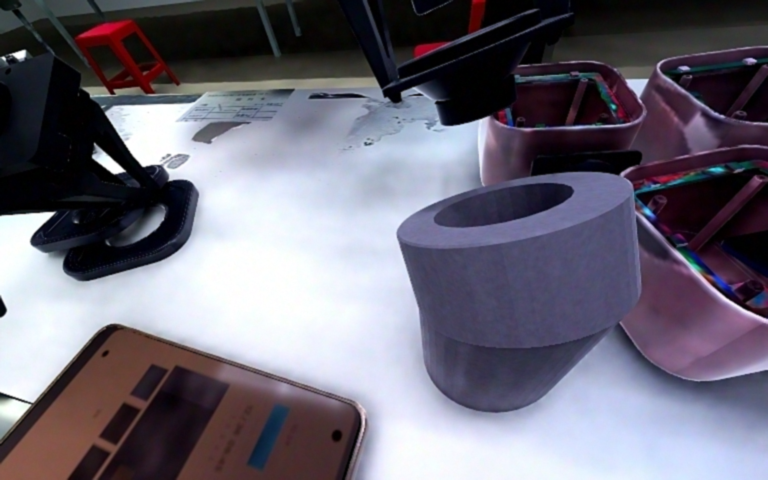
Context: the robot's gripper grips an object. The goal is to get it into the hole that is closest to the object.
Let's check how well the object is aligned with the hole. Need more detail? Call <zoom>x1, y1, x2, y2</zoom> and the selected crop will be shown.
<zoom>380, 30, 640, 290</zoom>
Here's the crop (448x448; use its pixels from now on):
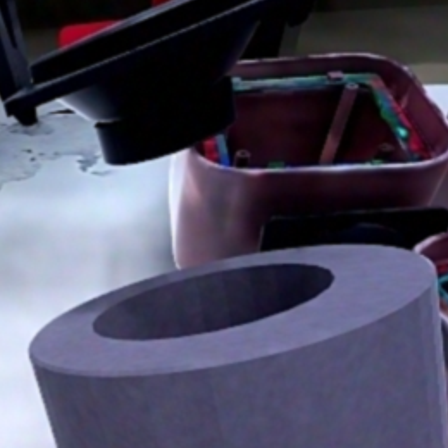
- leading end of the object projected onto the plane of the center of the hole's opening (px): (195, 277)

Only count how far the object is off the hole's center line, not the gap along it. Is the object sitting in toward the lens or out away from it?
out

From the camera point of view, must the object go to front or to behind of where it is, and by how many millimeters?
To front, 21.0 mm
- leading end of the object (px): (168, 141)
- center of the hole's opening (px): (202, 298)

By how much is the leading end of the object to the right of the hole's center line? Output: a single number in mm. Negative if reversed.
-0.5

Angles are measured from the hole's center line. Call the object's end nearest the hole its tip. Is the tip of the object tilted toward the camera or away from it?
away

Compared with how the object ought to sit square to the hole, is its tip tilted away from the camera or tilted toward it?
Away from the camera
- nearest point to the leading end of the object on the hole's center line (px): (170, 138)
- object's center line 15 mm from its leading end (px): (152, 66)
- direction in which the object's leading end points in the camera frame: [0.35, 0.83, 0.44]
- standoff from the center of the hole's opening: 30.1 mm
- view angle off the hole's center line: 76°
